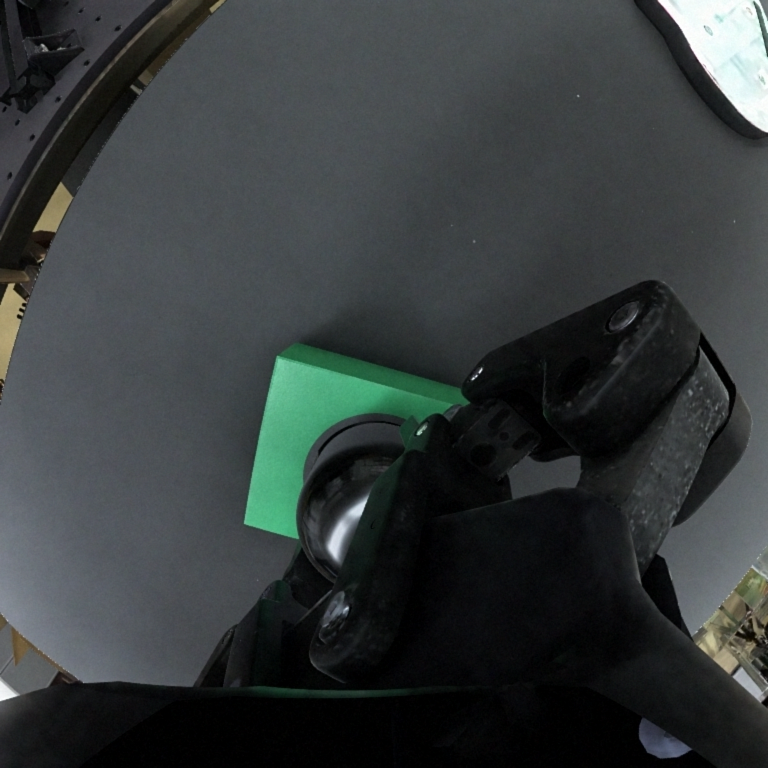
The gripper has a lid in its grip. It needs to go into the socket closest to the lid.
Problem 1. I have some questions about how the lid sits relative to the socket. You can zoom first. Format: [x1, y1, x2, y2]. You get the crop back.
[250, 350, 460, 560]
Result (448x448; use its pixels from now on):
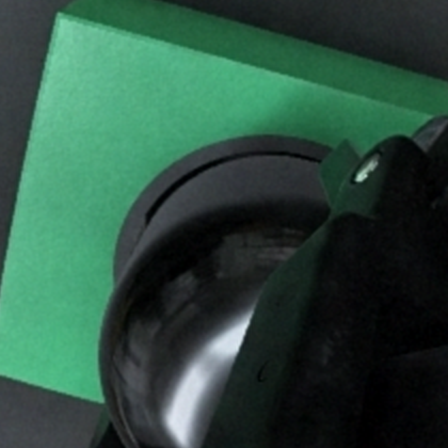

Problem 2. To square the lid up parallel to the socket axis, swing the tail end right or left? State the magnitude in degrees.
Right, 1 deg

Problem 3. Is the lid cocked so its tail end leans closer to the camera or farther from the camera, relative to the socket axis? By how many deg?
Closer, 10 deg

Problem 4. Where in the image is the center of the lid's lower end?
(270, 292)

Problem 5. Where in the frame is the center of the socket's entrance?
(265, 280)

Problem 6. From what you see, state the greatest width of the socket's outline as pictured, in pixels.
272 px

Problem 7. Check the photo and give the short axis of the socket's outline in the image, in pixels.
239 px

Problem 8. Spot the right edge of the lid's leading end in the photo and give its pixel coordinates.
(409, 281)

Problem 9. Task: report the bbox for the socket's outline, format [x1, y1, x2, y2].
[129, 150, 400, 392]

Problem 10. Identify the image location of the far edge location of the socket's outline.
(273, 391)

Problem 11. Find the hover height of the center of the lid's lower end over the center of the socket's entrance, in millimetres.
5.4 mm

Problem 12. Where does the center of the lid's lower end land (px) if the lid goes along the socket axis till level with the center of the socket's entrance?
(269, 279)
